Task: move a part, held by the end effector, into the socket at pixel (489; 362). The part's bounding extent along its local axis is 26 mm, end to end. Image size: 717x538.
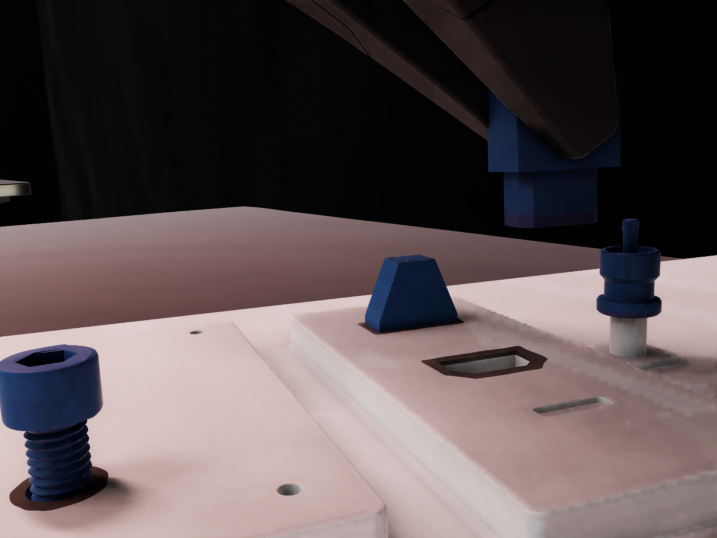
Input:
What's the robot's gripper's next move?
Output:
Move the part 1.22 cm left and 0.22 cm to the far side. Then push it straight in.
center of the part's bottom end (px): (553, 224)
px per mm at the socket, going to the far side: 1.5
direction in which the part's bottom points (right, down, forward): [0.05, 0.99, 0.15]
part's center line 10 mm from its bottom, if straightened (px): (553, 170)
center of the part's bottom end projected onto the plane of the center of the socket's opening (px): (552, 367)
